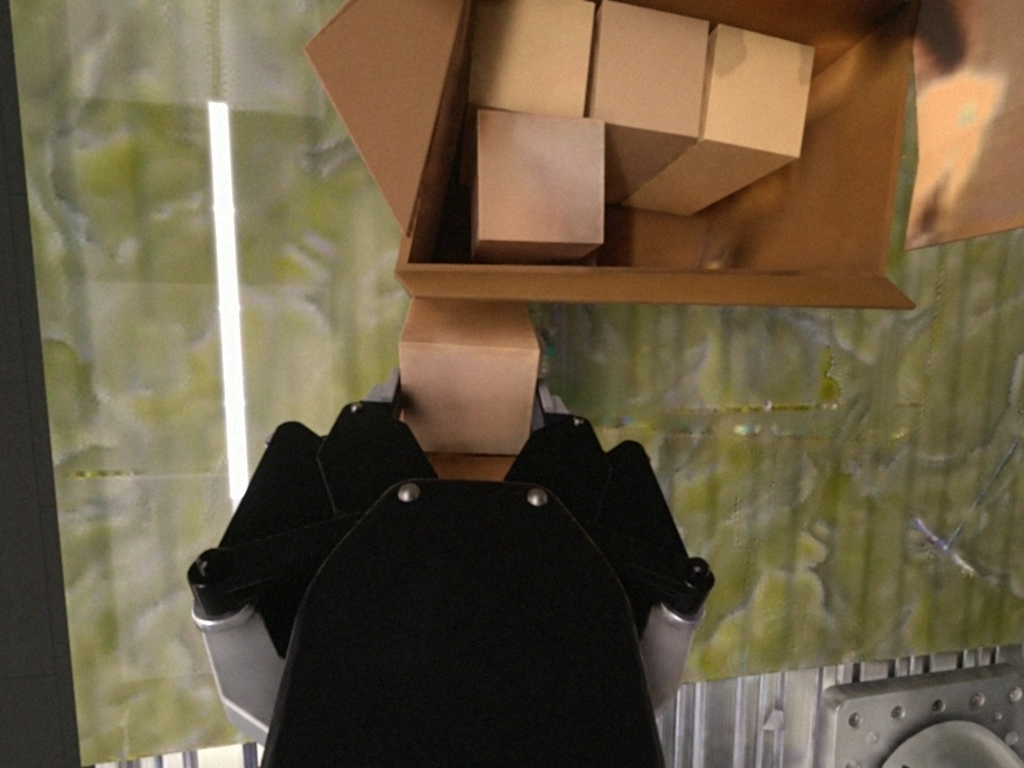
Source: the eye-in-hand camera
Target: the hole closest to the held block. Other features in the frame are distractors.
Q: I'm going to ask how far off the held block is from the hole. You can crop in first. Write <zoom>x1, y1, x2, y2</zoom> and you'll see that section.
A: <zoom>350, 270, 630, 550</zoom>
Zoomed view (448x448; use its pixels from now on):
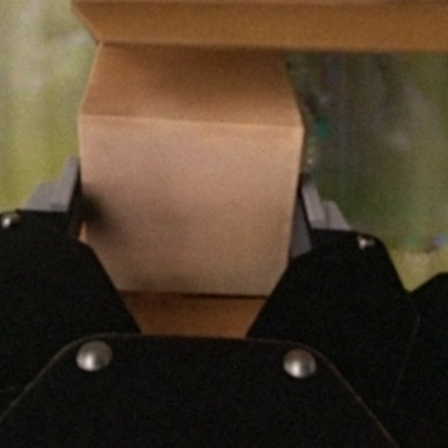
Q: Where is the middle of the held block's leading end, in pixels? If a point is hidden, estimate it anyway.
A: (187, 233)
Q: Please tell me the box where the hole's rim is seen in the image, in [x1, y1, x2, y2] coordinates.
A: [94, 209, 288, 300]
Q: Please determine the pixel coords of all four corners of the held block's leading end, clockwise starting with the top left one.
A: (108, 181), (265, 187), (283, 296), (87, 292)
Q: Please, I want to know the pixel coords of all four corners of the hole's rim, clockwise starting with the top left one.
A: (105, 209), (259, 212), (288, 299), (94, 300)
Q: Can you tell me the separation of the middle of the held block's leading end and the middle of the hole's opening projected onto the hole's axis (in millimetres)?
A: 9.1 mm
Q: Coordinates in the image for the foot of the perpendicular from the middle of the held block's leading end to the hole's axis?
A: (189, 226)
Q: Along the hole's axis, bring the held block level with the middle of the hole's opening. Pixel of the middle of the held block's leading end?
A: (186, 257)
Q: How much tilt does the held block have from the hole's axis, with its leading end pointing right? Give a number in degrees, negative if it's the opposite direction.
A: +0.3
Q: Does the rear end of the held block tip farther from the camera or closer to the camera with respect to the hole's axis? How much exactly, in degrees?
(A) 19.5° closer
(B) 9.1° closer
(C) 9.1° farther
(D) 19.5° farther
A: B
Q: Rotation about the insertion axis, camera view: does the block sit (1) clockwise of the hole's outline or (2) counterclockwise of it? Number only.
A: 1
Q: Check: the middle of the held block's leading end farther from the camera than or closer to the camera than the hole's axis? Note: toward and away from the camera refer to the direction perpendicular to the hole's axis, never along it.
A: Closer
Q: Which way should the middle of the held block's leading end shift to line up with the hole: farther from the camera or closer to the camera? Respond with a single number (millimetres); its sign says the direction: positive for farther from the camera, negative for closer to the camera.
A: +4.9
